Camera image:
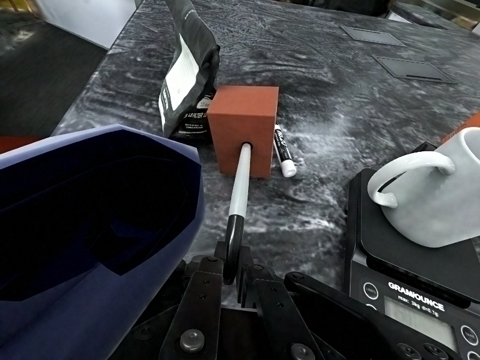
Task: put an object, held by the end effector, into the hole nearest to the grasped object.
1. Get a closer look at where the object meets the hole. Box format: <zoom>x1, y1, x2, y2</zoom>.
<zoom>180, 110, 280, 210</zoom>
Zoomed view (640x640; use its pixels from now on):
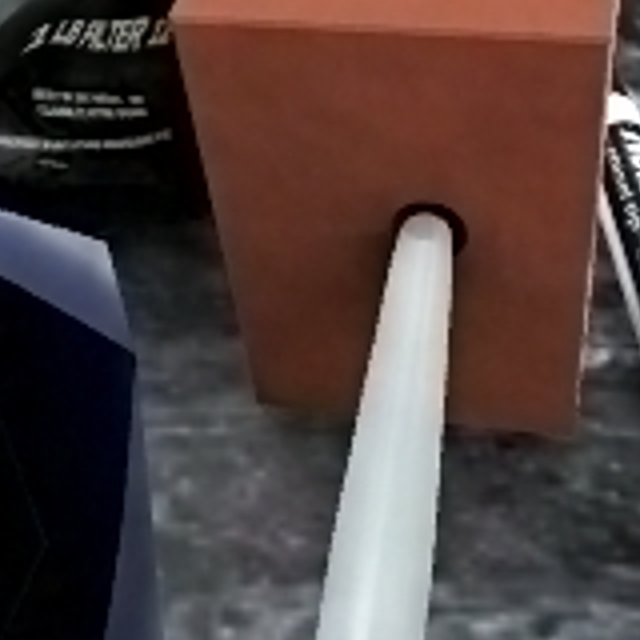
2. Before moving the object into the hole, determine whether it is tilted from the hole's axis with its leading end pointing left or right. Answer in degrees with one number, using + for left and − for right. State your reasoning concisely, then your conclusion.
Leading end at (427, 224)
50 mm back along its center line: (394, 458)
If it were straight, that would be at (373, 456)
The difference has a component of 21.3 px right
At about 6.82 px/mm, that's 21.3 / 6.82 = 3.1 mm
Its rear end leans asin(3.1 / 50) = 4° that way, so its leading end points left
Final answer: 4
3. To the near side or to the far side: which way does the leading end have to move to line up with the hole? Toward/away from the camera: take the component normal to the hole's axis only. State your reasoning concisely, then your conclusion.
Leading end at (427, 224), hole at (428, 231)
Gap along the axis ≈ 0.2 mm
Pushed straight in, it lands at (427, 224)
Its miss has a component of 7.4 px to the near side
Scale that way ≈ 4.31 px/mm
Offset = 7.4 / 4.31 = 1.7 mm
Final answer: Far side
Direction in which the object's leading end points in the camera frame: [0.12, -0.79, 0.60]
